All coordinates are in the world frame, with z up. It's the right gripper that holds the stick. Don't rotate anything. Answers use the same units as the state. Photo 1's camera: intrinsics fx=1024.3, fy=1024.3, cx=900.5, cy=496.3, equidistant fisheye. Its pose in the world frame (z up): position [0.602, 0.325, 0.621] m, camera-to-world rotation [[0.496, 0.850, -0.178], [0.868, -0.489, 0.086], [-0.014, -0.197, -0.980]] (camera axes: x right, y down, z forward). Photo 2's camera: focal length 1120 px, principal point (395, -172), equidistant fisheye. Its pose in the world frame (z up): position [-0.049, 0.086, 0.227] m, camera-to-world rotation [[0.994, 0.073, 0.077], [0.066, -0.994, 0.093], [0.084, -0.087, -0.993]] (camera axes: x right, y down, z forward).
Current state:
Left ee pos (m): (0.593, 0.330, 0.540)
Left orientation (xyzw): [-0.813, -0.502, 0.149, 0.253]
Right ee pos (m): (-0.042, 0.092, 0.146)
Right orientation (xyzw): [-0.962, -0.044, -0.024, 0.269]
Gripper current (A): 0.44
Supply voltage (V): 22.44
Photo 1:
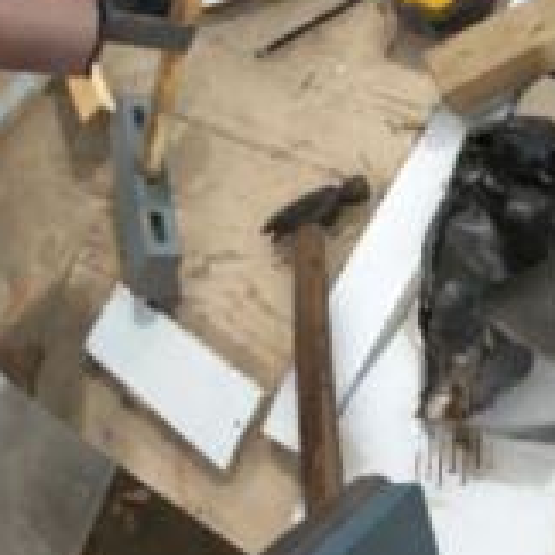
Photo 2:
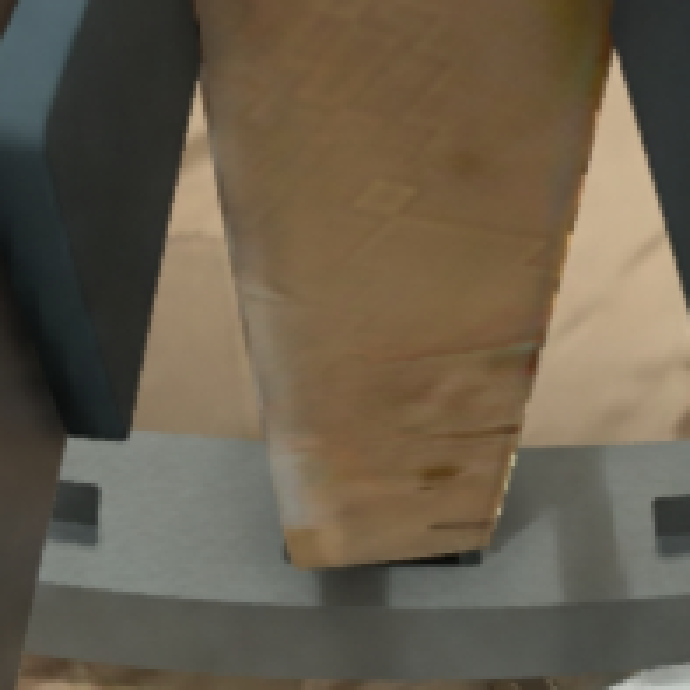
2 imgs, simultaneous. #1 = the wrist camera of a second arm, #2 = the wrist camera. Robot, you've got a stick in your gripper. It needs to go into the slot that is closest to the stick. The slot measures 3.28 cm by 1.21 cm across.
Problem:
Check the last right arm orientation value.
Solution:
[-0.962, -0.044, -0.024, 0.269]
